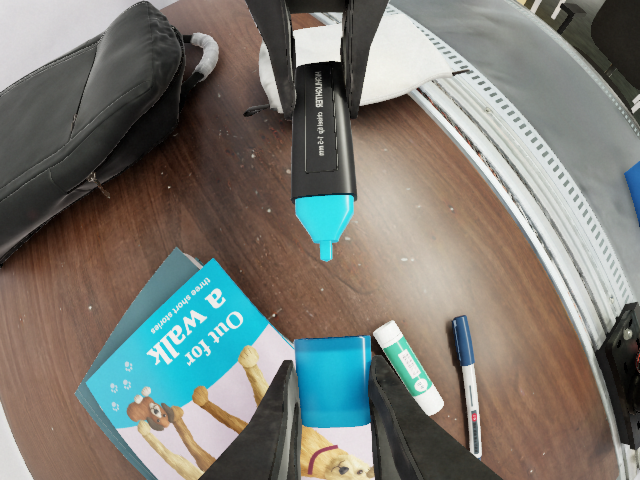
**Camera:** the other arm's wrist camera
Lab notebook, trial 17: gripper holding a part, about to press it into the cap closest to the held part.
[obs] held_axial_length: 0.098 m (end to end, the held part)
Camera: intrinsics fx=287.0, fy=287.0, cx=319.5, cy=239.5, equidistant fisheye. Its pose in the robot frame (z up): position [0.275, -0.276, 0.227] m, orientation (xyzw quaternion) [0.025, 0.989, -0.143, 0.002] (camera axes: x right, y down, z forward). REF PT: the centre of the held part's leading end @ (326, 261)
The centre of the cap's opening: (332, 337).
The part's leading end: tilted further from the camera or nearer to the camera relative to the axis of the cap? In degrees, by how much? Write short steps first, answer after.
Leading end at (326, 261)
50 mm back along its center line: (322, 147)
If it were straight, that would be at (320, 154)
The difference has a component of 7.3 px nearer to the camera
At about 1.27 px/mm, that's 7.3 / 1.27 = 5.7 mm
Its tail end leans asin(5.7 / 50) = 7° that way, so its leading end points further from the camera
So: 7° further

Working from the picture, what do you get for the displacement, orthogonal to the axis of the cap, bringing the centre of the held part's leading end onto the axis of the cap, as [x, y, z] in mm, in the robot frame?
[-0.5, -0.1, 5.7]

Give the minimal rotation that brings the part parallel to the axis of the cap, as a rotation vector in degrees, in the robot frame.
[7, 0, 1]

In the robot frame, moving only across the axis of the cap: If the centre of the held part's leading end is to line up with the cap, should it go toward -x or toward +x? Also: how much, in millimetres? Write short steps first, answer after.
Move to the right ≈ 0.6 mm, along [-1.00, 0.00, 0.03]
Move further from the camera ≈ -5.7 mm, along [-0.03, 0.02, -1.00]
x: 0.6 × -1.0 + -5.7 × -0.03 = -0.4 mm
So: 0.4 mm -x

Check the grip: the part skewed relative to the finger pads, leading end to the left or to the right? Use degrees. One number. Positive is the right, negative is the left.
0

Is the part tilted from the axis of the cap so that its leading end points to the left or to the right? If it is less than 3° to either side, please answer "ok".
ok

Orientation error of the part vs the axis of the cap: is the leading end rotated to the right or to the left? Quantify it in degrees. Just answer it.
1° left
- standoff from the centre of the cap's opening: 29.4 mm
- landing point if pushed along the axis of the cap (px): (330, 337)
